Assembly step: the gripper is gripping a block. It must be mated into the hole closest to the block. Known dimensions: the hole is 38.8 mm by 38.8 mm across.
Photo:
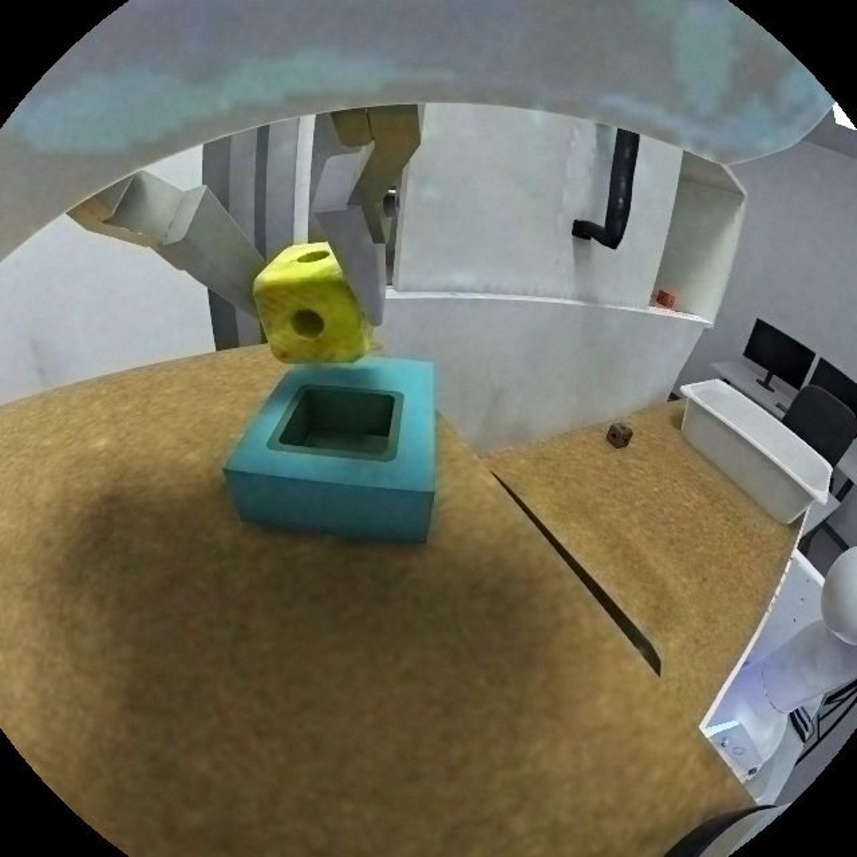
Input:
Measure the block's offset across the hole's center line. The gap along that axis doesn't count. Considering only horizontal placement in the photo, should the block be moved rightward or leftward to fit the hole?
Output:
It should be moved rightward.
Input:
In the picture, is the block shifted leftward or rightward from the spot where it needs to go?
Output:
It's shifted leftward.
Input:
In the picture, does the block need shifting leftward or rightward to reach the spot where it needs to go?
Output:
It needs shifting rightward.
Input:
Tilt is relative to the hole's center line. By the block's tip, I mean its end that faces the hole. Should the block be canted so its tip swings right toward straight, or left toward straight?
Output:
Left
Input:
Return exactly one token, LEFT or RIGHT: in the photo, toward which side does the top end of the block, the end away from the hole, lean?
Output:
LEFT
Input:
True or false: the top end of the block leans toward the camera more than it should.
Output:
True
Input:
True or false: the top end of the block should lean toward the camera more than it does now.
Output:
False
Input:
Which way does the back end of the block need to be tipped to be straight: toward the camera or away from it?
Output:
The back end needs to be tipped away from the camera.
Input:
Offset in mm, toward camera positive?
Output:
-25 mm
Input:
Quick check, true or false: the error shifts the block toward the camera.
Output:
False
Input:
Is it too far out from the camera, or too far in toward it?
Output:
Too far out from the camera, 25 mm.
